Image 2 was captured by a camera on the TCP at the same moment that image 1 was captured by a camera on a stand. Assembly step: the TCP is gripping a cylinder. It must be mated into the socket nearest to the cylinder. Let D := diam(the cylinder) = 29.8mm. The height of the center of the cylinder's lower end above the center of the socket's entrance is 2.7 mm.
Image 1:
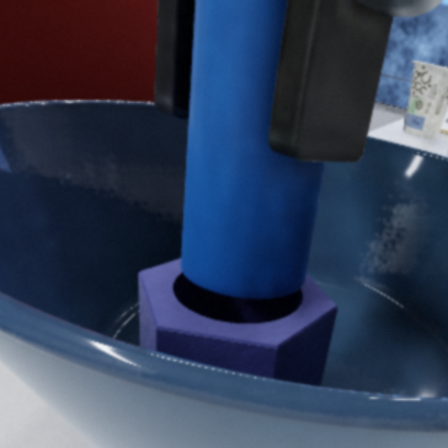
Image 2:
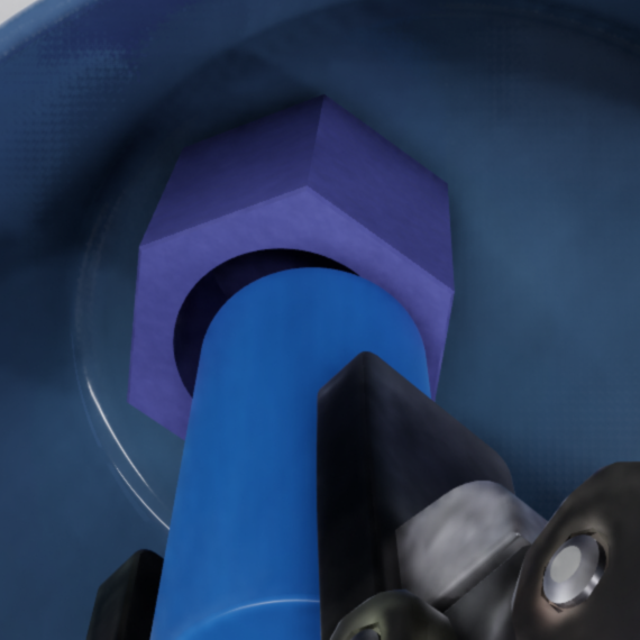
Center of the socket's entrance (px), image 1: [240, 288]
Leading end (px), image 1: [244, 271]
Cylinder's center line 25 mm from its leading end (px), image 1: [257, 170]
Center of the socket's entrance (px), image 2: [285, 350]
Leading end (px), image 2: [313, 365]
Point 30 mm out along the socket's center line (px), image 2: [260, 490]
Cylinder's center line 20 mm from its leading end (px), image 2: [310, 458]
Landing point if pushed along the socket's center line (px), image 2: [314, 354]
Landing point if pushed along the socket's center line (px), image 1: [243, 281]

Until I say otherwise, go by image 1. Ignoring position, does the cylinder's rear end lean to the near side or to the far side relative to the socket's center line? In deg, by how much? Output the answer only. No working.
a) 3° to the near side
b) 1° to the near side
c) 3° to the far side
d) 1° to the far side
c

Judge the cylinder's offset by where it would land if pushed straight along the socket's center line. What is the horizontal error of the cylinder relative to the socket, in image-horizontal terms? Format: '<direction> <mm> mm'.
right 0.7 mm

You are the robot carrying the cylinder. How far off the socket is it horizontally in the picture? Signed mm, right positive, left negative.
+0.7 mm

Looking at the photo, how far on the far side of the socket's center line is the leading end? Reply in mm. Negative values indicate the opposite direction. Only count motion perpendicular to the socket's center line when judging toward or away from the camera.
+3.9

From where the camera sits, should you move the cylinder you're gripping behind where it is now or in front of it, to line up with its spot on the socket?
In front

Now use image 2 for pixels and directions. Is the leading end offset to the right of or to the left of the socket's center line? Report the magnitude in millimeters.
Right, 3.9 mm

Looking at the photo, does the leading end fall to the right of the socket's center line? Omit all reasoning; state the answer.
Yes
